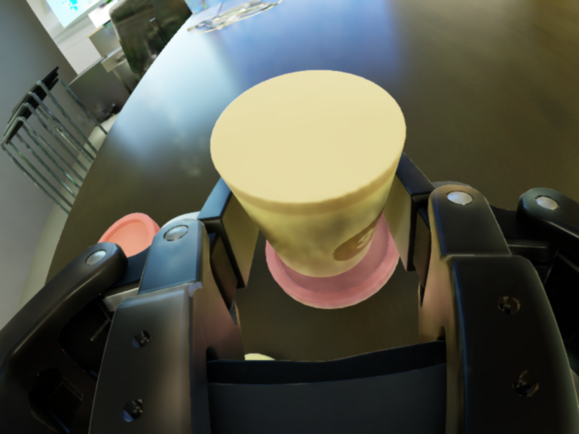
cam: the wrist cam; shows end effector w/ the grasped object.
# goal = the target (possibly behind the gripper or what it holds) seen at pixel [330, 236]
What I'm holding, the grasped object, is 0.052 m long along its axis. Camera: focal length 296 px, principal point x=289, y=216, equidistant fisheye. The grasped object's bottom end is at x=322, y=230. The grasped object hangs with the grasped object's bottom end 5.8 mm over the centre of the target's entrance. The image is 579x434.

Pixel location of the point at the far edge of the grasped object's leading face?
x=307, y=191
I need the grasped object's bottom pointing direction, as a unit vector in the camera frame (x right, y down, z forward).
[0.17, 0.52, 0.84]
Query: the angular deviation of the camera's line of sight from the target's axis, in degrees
33 degrees
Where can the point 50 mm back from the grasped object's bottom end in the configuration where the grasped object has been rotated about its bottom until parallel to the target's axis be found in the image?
x=277, y=122
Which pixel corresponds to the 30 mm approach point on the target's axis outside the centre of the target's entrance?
x=311, y=186
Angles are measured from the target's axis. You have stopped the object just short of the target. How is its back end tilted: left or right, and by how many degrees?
Right, 7°
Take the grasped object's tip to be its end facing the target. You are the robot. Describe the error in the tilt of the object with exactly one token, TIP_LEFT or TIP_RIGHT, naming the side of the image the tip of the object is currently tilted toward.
TIP_LEFT
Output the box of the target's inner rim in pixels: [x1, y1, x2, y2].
[275, 190, 389, 292]
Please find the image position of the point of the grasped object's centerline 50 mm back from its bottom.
x=306, y=126
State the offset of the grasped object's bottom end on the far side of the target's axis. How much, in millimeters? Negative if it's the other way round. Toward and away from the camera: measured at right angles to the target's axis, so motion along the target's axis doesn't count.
0.0
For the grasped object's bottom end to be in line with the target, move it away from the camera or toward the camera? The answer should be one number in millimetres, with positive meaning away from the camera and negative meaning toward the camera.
0.0
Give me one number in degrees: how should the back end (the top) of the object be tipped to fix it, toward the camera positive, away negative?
-6°
